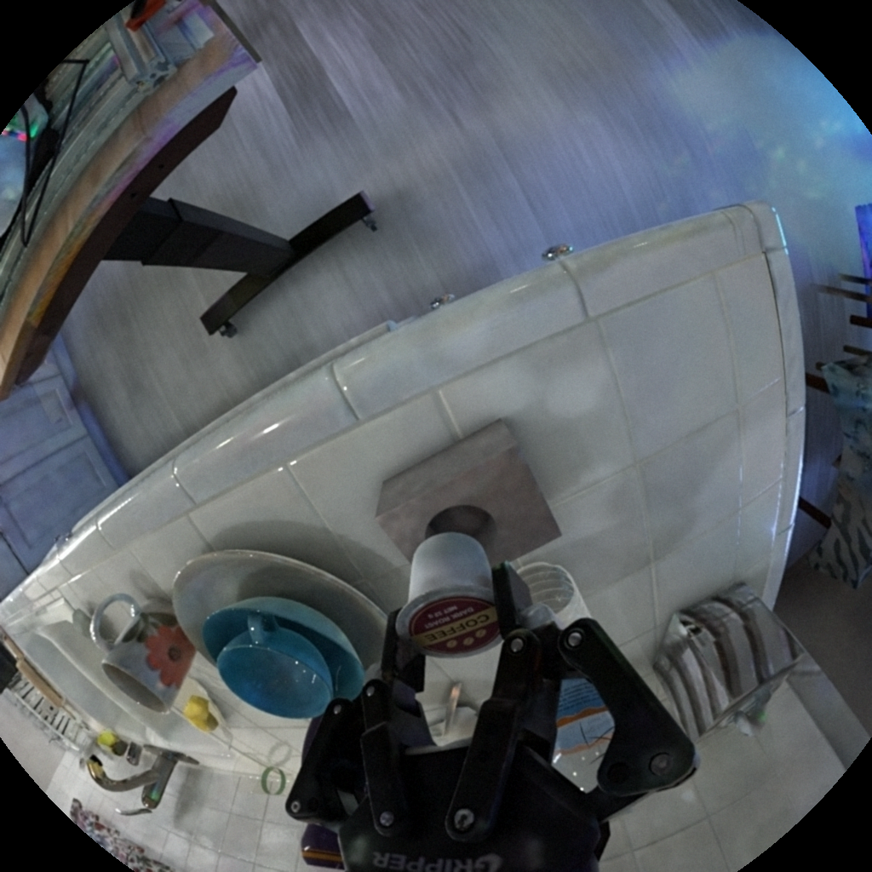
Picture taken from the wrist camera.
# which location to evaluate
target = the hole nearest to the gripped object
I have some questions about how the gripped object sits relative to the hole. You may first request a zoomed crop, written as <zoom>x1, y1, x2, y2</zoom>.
<zoom>310, 470, 540, 700</zoom>
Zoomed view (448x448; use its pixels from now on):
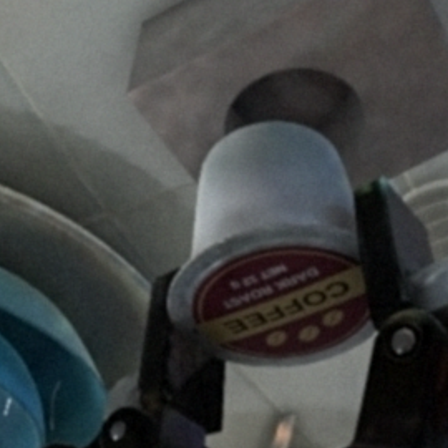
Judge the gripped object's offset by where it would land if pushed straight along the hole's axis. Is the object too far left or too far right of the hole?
left
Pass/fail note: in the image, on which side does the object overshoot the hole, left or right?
Left
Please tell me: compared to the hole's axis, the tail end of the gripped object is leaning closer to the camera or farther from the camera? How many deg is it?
Farther, 2 degrees
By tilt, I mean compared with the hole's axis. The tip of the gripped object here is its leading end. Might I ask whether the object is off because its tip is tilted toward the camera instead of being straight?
Yes
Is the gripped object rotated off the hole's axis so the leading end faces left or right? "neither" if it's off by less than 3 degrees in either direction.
neither
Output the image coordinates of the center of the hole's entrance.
[295, 128]
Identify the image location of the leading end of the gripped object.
[271, 174]
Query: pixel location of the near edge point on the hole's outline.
[289, 68]
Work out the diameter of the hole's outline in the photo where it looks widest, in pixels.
142 px
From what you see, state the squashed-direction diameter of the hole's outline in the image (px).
113 px
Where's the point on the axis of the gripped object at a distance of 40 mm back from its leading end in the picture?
[283, 288]
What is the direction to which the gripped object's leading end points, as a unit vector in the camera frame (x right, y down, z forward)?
[-0.04, -0.37, 0.93]
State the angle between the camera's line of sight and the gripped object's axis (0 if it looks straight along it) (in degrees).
41 degrees
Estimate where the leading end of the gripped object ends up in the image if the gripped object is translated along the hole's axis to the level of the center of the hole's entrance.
[267, 130]
